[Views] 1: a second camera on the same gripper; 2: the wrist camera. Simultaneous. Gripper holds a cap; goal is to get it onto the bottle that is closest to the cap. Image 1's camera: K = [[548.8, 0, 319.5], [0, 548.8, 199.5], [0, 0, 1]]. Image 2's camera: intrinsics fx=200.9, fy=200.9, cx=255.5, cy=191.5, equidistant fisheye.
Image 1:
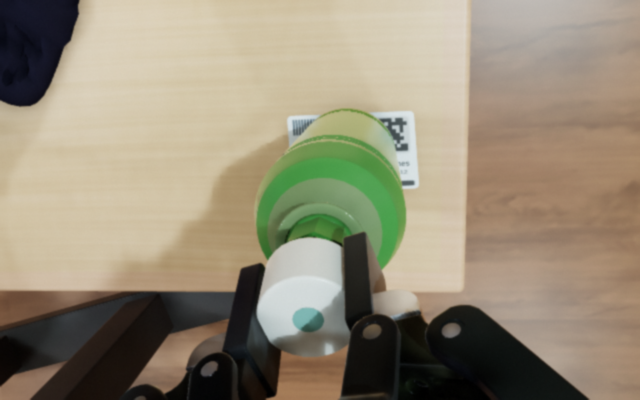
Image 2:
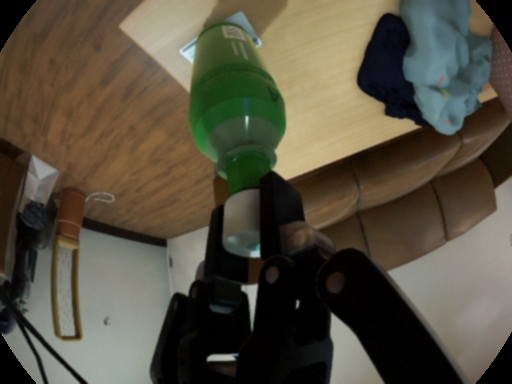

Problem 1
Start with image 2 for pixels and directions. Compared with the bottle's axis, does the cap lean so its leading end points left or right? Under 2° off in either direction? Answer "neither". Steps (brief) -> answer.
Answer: Leading end at (255, 207)
20 mm back along its center line: (256, 245)
If it were straight, that would be at (263, 247)
The difference has a component of 5.9 px left
At about 2.25 px/mm, that's 5.9 / 2.25 = 2.6 mm
Its back end leans asin(2.6 / 20) = 7° that way, so its leading end points right
=> Right

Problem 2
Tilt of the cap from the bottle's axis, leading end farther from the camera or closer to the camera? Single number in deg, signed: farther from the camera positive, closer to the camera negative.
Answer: 12
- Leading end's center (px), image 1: (312, 276)
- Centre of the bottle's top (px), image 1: (314, 267)
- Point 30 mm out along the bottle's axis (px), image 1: (302, 309)
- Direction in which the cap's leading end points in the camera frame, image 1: [0.05, -0.48, 0.87]
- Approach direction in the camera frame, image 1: [0.10, -0.26, 0.96]
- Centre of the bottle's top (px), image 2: (253, 196)
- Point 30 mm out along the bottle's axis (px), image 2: (265, 255)
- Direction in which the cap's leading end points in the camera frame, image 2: [-0.04, -0.78, 0.62]
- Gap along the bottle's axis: 6.1 mm
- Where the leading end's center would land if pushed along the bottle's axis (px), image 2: (253, 196)
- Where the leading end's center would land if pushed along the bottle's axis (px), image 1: (314, 268)
